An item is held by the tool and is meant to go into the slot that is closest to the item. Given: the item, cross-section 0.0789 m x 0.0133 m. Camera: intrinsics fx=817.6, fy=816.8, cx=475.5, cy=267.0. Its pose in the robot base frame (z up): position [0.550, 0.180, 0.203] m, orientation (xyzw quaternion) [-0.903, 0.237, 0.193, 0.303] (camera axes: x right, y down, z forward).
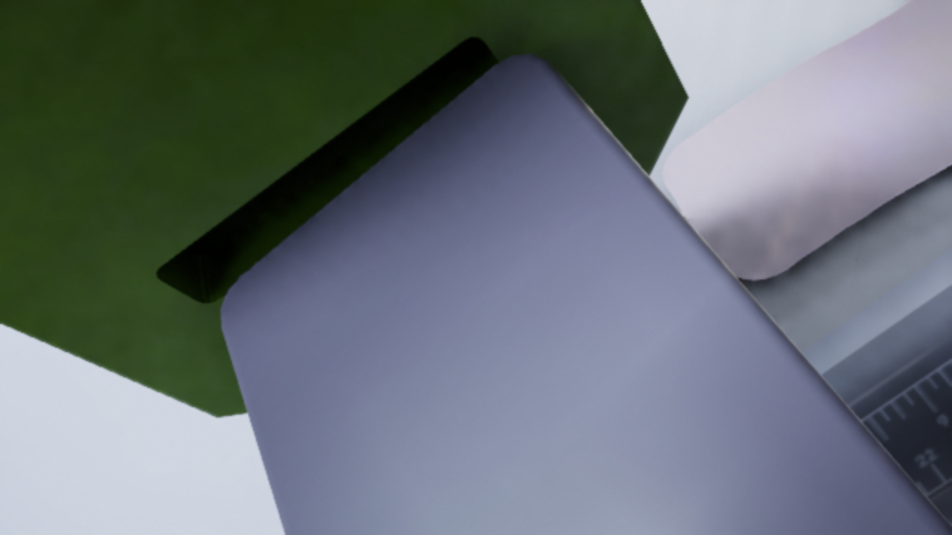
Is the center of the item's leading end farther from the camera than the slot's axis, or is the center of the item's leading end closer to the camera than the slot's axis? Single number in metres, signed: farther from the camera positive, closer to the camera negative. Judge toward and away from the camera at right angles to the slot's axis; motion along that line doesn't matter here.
-0.0014
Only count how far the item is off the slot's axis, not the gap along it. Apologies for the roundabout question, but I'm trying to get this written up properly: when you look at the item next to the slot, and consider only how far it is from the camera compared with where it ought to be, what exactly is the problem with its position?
It's too close to the camera
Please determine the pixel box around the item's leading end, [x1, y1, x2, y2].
[220, 45, 539, 309]
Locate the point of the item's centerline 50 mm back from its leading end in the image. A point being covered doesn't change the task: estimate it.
(487,387)
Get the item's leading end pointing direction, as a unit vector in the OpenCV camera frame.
[-0.41, -0.69, 0.60]
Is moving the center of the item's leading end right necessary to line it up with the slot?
No
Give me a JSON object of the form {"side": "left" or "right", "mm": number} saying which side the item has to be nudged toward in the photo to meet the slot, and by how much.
{"side": "left", "mm": 8.7}
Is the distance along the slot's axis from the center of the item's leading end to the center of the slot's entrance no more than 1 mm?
No
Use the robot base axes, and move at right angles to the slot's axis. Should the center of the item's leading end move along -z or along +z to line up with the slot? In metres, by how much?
+z, 0.0021 m
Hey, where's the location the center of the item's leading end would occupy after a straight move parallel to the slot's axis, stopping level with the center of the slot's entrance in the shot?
(370,162)
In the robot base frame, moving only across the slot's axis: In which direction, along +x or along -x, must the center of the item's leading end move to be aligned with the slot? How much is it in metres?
-x, 0.0085 m
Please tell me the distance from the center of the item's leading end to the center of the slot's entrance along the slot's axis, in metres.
0.0074 m
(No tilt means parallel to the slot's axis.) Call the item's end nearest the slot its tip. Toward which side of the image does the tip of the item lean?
Left
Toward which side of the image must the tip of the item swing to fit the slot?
Right
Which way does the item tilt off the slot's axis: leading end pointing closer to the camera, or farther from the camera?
Closer
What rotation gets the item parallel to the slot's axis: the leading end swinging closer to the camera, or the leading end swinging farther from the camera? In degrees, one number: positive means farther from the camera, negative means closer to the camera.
2
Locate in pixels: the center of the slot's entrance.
(330,181)
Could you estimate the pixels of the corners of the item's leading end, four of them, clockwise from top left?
(220,286), (509,45), (539,86), (265,309)
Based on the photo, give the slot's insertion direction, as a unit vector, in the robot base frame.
[0.00, 1.00, 0.00]
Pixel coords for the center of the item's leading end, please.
(378,186)
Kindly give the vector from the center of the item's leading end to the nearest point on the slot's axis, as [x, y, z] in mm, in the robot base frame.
[-8.5, 0.0, 2.1]
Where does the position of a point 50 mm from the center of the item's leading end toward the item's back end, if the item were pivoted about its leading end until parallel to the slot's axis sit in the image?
(455,394)
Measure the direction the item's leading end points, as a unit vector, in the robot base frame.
[-0.08, 0.99, 0.07]
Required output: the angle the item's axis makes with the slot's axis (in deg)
6 degrees
